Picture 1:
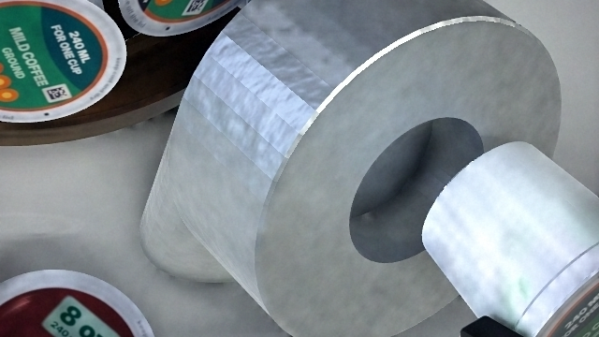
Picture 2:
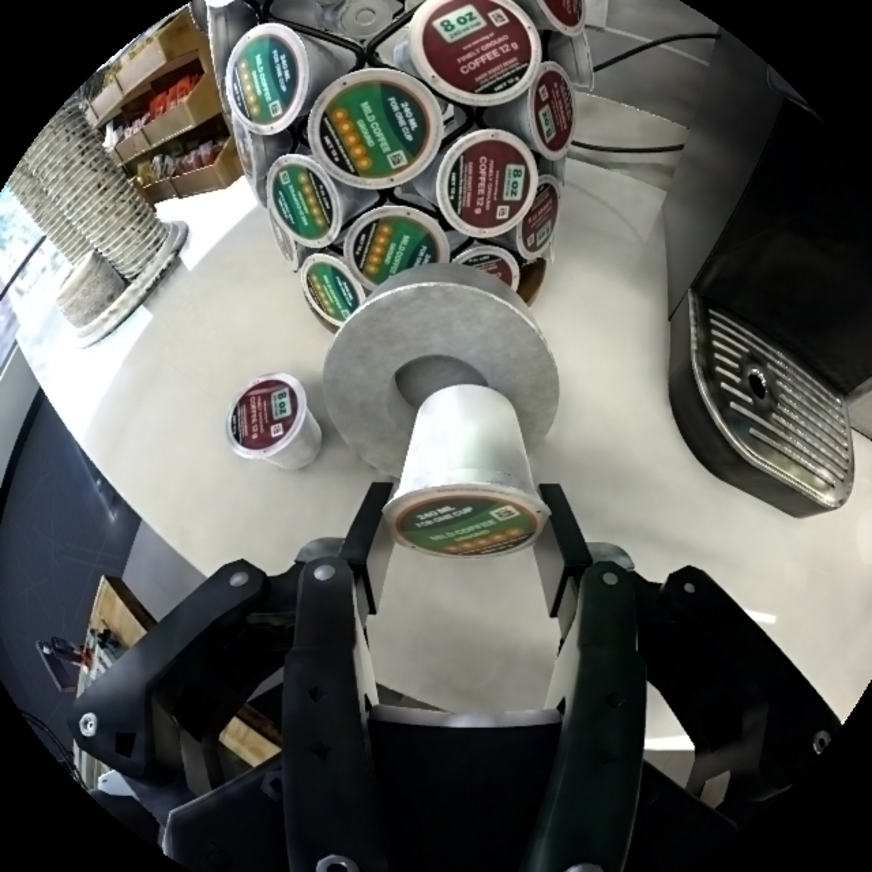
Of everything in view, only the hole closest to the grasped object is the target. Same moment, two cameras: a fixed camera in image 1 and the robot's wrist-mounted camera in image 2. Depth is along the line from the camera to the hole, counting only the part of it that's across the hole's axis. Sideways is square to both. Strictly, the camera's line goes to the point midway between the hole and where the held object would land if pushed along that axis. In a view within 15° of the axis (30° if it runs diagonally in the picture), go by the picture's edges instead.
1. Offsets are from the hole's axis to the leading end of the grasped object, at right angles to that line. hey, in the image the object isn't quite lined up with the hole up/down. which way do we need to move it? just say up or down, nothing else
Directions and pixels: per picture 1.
down
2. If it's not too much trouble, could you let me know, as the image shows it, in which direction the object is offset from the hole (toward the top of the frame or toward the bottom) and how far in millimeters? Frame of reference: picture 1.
Toward the top of the frame, 8.5 mm
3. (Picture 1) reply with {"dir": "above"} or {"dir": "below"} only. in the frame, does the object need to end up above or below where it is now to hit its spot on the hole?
{"dir": "below"}
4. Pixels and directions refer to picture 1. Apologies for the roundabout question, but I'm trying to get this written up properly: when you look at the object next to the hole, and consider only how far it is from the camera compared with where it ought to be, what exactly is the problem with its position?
It's too far from the camera
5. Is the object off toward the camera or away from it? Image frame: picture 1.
away
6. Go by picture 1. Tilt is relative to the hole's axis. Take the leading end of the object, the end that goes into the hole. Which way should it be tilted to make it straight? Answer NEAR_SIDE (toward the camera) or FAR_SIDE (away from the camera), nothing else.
FAR_SIDE
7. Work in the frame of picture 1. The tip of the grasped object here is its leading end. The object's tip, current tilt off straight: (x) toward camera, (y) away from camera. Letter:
x
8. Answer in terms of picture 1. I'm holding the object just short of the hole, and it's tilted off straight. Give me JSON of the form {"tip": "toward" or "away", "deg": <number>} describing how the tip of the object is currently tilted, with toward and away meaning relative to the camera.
{"tip": "toward", "deg": 9.5}
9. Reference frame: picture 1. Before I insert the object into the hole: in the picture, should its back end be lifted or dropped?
Lifted
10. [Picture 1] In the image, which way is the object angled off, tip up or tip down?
Tip up
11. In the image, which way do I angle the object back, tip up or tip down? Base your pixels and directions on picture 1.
Tip down
